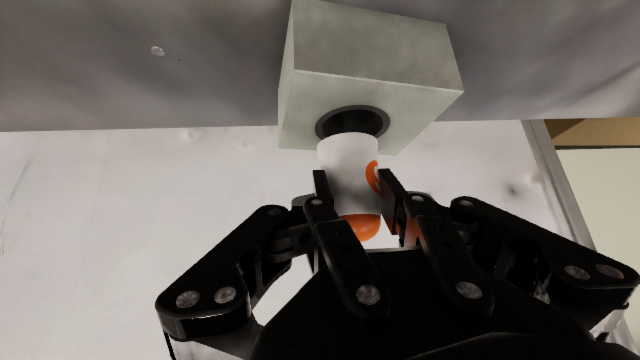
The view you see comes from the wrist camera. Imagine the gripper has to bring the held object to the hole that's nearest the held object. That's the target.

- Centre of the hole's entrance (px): (352, 127)
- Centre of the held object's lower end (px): (347, 146)
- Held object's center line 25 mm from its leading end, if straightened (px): (350, 185)

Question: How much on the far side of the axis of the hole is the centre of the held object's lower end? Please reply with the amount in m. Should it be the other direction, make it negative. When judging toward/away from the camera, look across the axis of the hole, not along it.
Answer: 0.002
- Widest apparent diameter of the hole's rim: 62 px
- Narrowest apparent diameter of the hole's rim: 32 px
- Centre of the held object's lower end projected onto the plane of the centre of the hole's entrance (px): (345, 129)
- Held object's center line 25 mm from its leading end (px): (350, 185)
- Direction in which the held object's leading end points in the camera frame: [-0.05, -0.95, 0.31]
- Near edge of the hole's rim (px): (350, 109)

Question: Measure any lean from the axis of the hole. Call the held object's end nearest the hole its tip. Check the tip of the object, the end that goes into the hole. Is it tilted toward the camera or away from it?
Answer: Toward the camera
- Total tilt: 4°
